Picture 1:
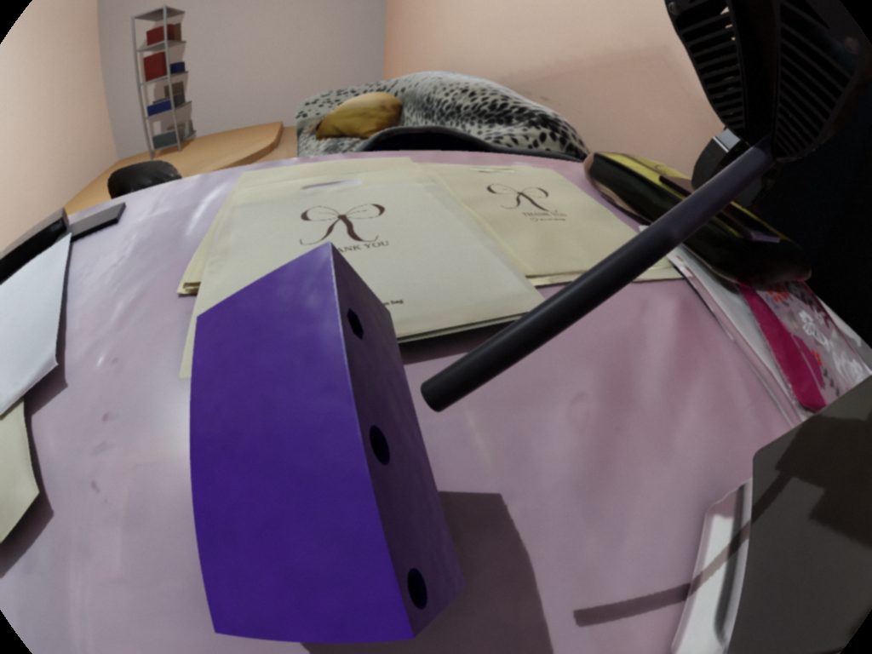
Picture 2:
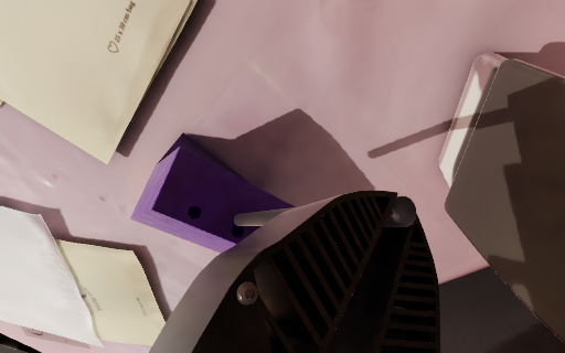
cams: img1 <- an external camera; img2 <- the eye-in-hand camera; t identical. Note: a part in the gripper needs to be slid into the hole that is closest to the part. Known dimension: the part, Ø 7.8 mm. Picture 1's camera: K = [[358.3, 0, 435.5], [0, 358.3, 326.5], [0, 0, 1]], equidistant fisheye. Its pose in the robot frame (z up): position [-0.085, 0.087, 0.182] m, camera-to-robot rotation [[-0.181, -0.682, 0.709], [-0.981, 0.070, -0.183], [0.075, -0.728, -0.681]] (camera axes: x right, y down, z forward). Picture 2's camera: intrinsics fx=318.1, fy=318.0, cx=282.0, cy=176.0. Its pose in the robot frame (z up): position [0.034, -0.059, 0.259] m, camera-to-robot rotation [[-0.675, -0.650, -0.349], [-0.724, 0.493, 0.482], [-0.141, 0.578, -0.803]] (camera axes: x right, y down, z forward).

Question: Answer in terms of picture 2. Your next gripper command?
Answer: Tilt the part's back end 2.7 degrees toward the top of the picture and 12.3 degrees away from the viewer, pivoting on its leading end. Shift the part 7 mm toward the bottom of the picture and 5 mm away from the viewer. Then slide it straight in.
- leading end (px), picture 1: (428, 399)
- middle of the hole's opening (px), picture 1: (379, 445)
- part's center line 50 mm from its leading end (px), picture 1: (608, 276)
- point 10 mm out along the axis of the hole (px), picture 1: (420, 431)
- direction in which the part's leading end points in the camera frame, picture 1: [-0.81, 0.56, 0.16]
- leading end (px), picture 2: (239, 219)
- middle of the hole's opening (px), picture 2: (237, 230)
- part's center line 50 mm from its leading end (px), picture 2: (268, 218)
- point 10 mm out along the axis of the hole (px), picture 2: (245, 229)
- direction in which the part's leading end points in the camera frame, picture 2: [-0.42, 0.14, 0.90]
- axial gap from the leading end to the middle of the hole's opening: 13 mm
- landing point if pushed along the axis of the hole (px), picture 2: (230, 221)
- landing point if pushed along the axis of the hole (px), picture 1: (379, 416)

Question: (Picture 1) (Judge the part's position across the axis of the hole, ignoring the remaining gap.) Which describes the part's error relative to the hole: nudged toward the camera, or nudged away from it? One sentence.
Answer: It's nudged away from the camera.

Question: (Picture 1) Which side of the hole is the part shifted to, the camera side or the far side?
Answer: The far side, 6 mm.
